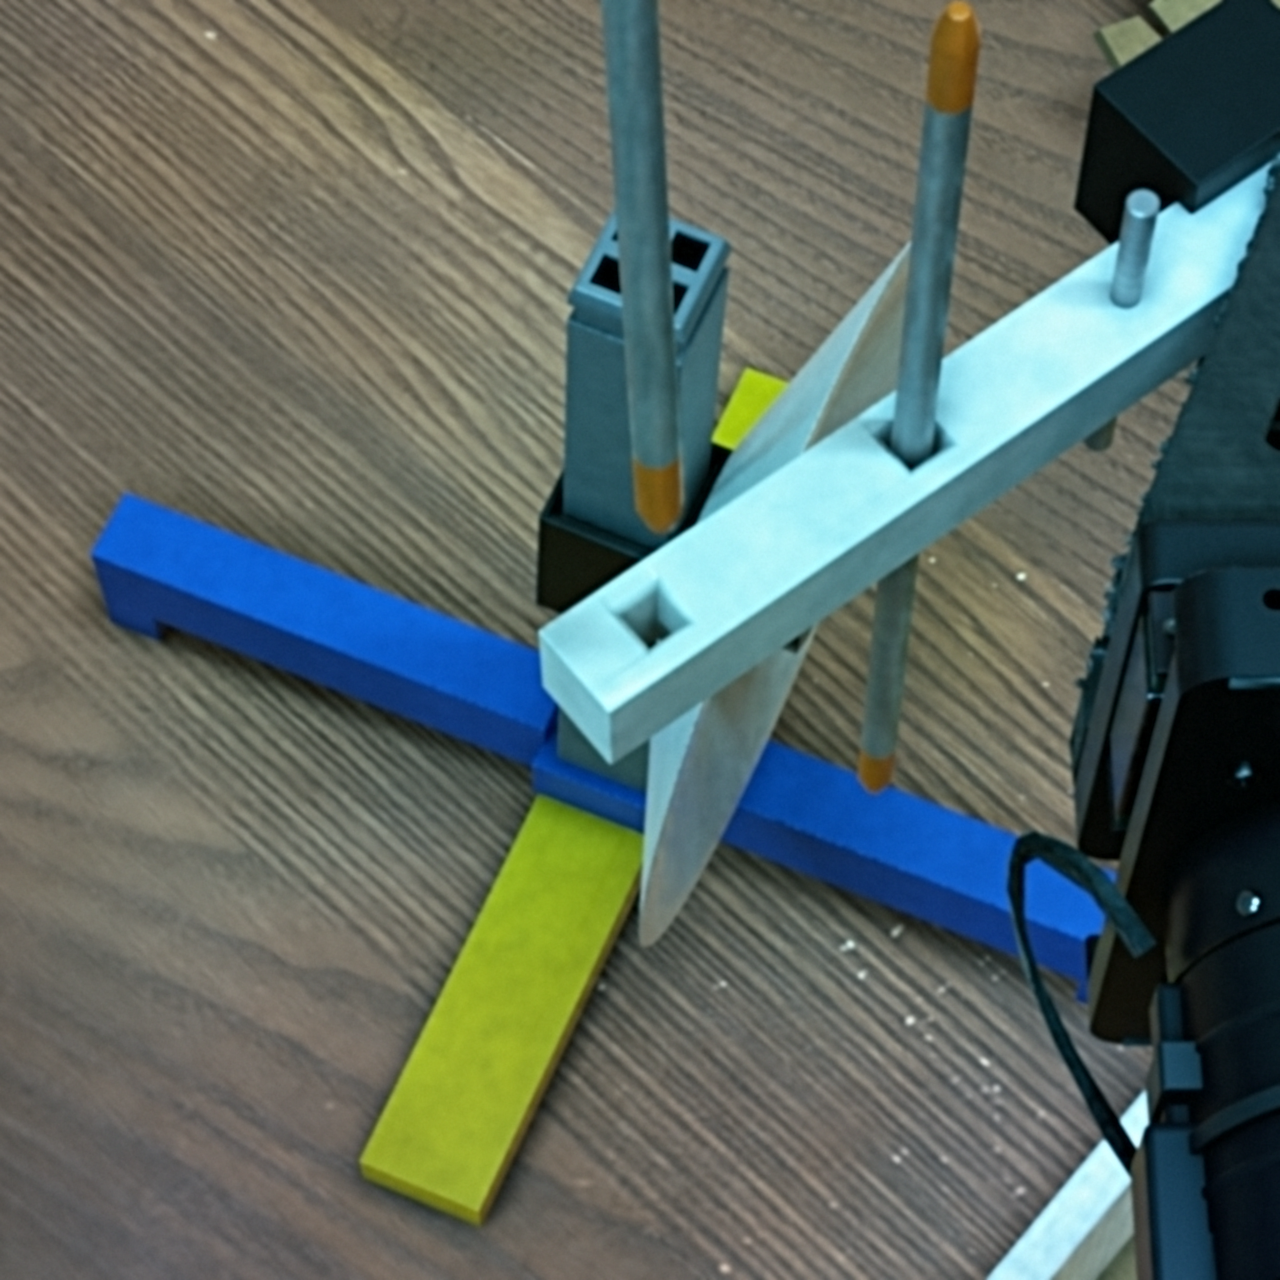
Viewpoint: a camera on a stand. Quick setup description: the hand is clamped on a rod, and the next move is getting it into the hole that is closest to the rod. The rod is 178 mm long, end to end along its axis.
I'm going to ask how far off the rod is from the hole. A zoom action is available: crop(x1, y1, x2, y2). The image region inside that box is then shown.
crop(420, 300, 840, 720)
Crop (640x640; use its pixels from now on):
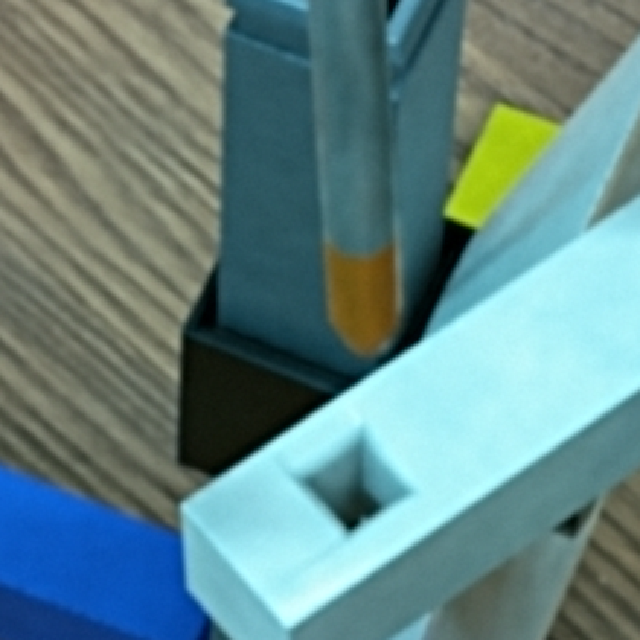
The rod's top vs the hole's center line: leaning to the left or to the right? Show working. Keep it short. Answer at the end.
Leading end at (367, 343)
30 mm back along its center line: (351, 86)
If it were straight, that would be at (368, 131)
The difference has a component of 16.3 px to the left
At about 14.68 px/mm, that's 16.3 / 14.68 = 1.1 mm
Its top leans asin(1.1 / 30) = 2° that way, so its leading end points to the right
So: Left
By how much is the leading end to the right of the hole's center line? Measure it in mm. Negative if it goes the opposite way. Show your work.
Leading end at (367, 343), hole at (355, 481)
Gap along the axis ≈ 28.0 mm
Pushed straight in, it lands at (366, 517)
Its miss has a component of 10.8 px to the right
Scale that way ≈ 12.89 px/mm
Offset = 10.8 / 12.89 = 0.8 mm
So: 0.8
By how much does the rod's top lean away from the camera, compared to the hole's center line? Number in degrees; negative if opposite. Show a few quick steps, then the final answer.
Leading end at (367, 343)
30 mm back along its center line: (351, 86)
If it were straight, that would be at (368, 131)
The difference has a component of 46.4 px further from the camera
At about 12.59 px/mm, that's 46.4 / 12.59 = 3.7 mm
Its top leans asin(3.7 / 30) = 7° that way, so its leading end points nearer to the camera
So: 7
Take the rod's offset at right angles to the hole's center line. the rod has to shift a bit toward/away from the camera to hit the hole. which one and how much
away, 3.1 mm
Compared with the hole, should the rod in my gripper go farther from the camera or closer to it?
It should go farther from the camera.
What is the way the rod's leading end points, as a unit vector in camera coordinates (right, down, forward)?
[0.04, 0.56, 0.83]
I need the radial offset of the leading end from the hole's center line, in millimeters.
3.2 mm
